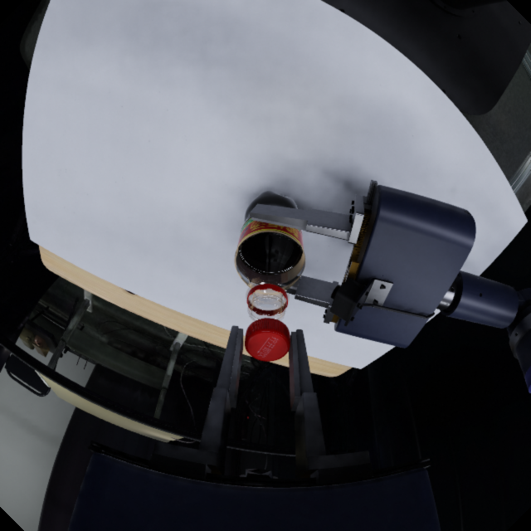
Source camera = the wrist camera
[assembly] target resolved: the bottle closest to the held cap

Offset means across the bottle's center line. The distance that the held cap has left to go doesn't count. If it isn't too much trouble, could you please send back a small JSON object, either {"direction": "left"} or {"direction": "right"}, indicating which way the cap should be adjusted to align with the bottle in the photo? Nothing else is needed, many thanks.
{"direction": "left"}

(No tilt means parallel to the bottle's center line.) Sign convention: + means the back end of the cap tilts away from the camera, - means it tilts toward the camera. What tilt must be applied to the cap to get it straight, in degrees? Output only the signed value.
+15

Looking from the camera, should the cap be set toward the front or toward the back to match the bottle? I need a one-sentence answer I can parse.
It should be set toward the front.
